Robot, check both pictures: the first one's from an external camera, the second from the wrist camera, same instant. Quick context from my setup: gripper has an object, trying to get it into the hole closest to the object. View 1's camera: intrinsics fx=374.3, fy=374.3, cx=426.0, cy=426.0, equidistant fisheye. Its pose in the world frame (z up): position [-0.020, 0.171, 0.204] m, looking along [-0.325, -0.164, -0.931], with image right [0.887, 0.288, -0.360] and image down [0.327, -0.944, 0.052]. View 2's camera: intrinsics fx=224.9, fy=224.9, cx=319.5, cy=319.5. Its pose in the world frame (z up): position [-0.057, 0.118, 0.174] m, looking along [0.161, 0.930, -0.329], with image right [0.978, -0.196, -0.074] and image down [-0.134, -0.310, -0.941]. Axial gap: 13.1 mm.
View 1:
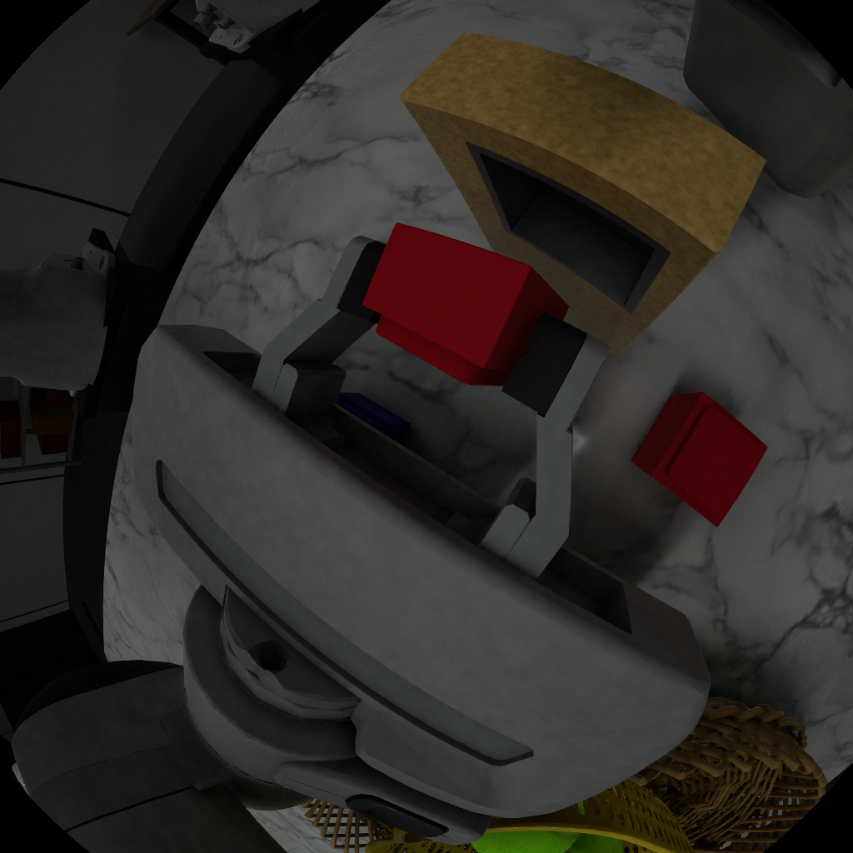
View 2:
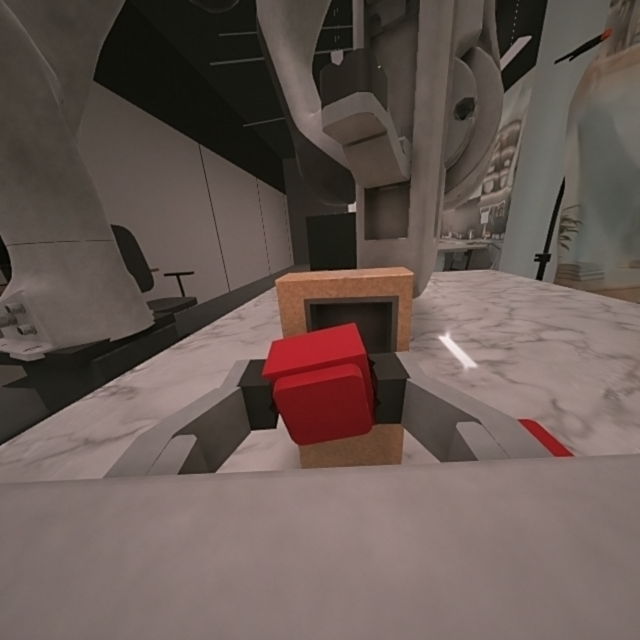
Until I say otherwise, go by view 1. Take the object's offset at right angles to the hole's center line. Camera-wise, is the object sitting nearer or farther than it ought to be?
farther

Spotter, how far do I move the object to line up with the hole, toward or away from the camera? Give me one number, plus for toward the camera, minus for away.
+8.1 mm

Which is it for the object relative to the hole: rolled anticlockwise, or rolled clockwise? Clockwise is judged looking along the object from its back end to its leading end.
Anticlockwise

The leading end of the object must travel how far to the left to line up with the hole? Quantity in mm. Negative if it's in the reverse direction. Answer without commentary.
-9.1

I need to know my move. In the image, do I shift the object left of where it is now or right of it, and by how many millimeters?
Right of it, 9.1 mm

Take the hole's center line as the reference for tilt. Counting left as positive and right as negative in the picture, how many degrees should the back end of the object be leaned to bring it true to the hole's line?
11.5°

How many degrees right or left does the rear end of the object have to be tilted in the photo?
11.5° left.

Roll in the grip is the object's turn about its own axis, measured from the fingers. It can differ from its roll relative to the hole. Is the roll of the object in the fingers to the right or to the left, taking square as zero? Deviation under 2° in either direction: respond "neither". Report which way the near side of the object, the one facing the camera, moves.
Left

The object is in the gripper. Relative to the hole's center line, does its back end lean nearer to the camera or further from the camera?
Further

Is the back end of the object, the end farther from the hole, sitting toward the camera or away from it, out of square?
Away from it
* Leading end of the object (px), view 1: (490, 263)
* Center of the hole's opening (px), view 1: (565, 235)
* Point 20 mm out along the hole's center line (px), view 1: (510, 310)
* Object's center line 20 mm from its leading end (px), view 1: (454, 344)
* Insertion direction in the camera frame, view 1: [0.57, -0.78, -0.26]
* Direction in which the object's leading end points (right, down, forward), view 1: [0.39, -0.86, -0.34]
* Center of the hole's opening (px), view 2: (350, 340)
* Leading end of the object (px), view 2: (322, 365)
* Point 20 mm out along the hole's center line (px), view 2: (349, 363)
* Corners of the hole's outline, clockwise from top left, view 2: (309, 304), (392, 301), (390, 374), (315, 373)
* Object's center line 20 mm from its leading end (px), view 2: (324, 404)
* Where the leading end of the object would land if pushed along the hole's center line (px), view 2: (326, 349)
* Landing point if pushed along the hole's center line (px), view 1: (523, 219)

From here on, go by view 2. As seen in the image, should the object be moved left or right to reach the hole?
Right

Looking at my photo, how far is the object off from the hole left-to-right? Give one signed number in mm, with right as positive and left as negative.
-10.1 mm
